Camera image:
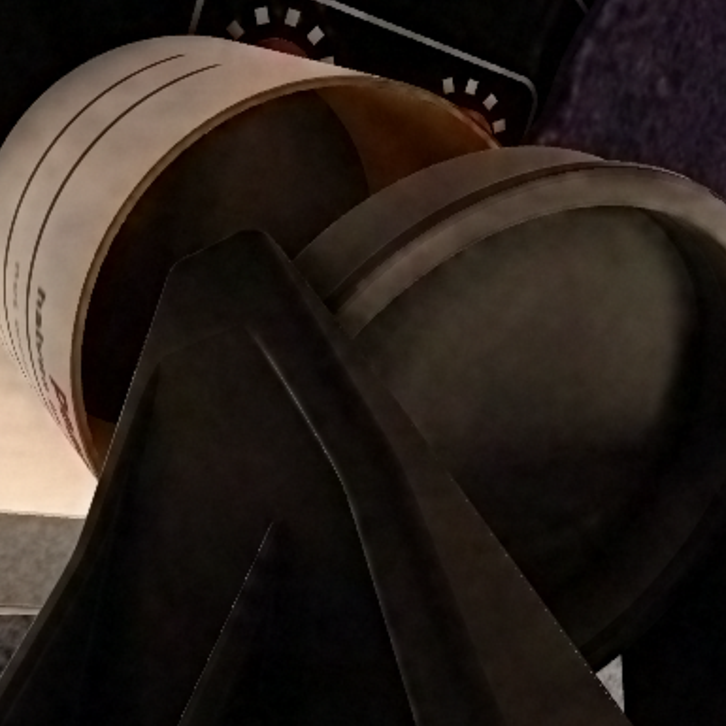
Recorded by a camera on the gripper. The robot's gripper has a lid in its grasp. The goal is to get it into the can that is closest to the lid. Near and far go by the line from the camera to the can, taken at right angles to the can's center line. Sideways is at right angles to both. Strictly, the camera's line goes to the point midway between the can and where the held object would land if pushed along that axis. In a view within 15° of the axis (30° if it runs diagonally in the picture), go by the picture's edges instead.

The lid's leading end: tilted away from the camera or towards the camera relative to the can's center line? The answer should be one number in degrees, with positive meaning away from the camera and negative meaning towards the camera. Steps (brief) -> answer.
If it were straight, the lid would be seen about 40° from end-on
It's seen about 46° from end-on
Its back end leans 46 - 40 = 6° away from the camera, so its leading end points towards the camera
Answer: -6

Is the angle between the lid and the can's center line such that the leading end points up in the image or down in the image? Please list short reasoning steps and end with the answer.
Leading end at (470, 419)
10 mm back along its center line: (522, 470)
If it were straight, that would be at (526, 454)
The difference has a component of 15.1 px down in the image
At about 10.22 px/mm, that's 15.1 / 10.22 = 1.5 mm
Its back end leans asin(1.5 / 10) = 9° that way, so its leading end points up in the image
Answer: up

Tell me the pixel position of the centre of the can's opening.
(337, 338)

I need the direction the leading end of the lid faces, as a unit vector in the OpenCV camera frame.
[-0.53, -0.44, 0.72]

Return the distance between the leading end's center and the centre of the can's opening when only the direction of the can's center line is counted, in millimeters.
29.2

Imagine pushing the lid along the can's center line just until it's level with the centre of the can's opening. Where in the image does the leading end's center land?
(340, 335)
